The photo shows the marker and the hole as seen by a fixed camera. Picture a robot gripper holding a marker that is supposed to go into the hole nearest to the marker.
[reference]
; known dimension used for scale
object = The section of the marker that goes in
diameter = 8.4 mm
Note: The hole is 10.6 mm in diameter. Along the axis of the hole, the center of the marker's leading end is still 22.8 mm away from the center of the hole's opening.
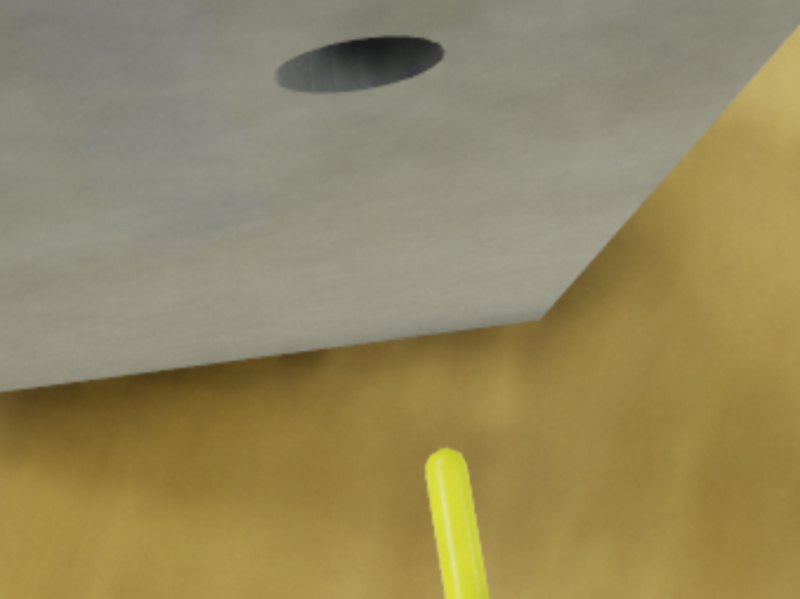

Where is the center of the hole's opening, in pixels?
(359, 65)

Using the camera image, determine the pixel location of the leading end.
(442, 448)

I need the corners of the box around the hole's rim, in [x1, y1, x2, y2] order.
[273, 36, 444, 93]

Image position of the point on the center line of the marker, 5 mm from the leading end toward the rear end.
(457, 535)

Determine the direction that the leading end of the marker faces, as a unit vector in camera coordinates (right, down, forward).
[-0.19, -0.90, 0.40]

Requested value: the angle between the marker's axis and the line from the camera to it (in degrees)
82

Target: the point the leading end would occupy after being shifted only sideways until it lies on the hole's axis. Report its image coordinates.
(413, 442)

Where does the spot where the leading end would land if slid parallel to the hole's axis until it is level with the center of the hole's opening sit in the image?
(388, 80)

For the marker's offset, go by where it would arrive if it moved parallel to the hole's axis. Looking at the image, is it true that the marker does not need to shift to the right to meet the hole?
Yes

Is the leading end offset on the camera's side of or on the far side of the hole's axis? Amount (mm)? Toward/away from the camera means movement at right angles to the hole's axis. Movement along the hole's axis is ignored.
4.2 mm to the far side

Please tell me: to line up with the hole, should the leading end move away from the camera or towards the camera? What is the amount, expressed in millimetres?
4.2 mm towards

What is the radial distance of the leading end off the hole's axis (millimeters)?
4.5
